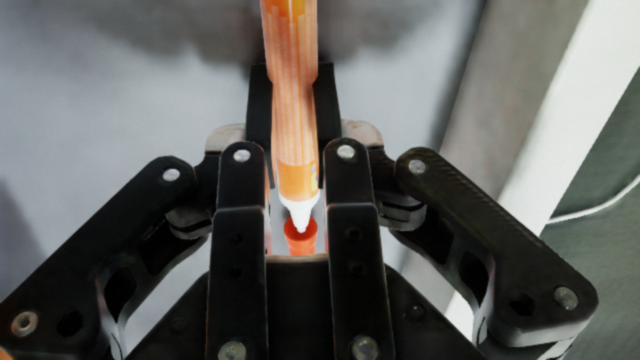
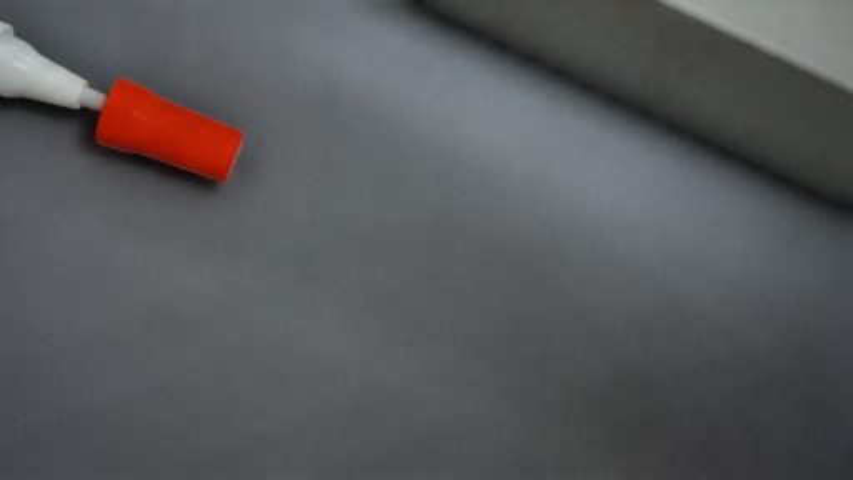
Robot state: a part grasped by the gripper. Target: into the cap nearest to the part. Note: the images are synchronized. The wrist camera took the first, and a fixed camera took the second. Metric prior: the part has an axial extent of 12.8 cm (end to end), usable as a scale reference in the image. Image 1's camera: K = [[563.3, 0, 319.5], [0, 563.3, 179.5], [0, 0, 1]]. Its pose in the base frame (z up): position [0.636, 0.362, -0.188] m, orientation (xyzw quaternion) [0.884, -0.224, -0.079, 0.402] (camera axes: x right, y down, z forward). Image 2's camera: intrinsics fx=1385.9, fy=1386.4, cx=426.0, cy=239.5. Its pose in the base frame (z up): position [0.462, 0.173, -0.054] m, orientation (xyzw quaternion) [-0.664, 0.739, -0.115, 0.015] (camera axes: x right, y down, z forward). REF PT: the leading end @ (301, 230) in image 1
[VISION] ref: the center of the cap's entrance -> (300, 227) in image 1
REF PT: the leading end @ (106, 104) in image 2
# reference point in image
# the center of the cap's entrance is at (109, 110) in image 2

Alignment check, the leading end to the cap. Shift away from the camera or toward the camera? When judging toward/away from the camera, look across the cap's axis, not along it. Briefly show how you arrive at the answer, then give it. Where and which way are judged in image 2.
Image 2: leading end at (106, 104), cap at (109, 110)
Image 1: leading end at (301, 230), cap at (300, 227)
Let g be the gap along the axis, d the offset away from image 2's camera, and s the offset downward in image 2
s ≈ -0.8 mm
In image 2 it looks 0.9 mm out along the axis: 0.98 g - 0.19 d = 0.9
In image 1 it looks -1.1 mm out along the axis: 0.6 g + 0.77 d + 0.21 s = -1.1
Solving: g = 0.6 mm, d = -1.7 mm
So: away
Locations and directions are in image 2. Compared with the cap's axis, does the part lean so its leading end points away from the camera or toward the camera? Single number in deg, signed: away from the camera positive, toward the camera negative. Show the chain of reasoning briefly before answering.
Leading end at (106, 104)
20 mm back along its center line: (13, 68)
If it were straight, that would be at (12, 69)
The difference has a component of 0.0 px toward the camera
At about 1.32 px/mm, that's 0.0 / 1.32 = 0.0 mm
Its back end leans asin(0.0 / 20) = 0° that way
So: 0
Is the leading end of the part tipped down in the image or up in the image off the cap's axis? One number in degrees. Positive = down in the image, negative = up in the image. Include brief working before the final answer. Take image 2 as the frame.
Leading end at (106, 104)
20 mm back along its center line: (13, 68)
If it were straight, that would be at (12, 69)
The difference has a component of 0.6 px up in the image
At about 4.95 px/mm, that's 0.6 / 4.95 = 0.1 mm
Its back end leans asin(0.1 / 20) = 0° that way
So: 0
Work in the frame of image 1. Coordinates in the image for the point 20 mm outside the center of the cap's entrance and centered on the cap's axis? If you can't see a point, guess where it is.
(298, 197)
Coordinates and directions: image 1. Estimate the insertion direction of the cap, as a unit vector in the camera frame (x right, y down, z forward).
[0.01, 0.66, 0.75]
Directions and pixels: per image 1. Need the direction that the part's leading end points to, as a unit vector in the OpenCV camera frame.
[0.01, 0.66, 0.75]
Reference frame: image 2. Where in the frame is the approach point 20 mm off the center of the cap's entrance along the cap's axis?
(16, 74)
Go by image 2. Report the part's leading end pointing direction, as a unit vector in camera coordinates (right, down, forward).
[0.93, 0.36, 0.06]
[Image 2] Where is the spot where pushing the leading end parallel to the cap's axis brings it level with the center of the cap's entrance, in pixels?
(109, 105)
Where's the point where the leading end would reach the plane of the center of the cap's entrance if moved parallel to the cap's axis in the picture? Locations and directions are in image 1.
(301, 231)
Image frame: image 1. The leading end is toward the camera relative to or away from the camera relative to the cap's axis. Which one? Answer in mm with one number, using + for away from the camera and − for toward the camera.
-1.9
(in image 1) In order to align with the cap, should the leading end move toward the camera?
no
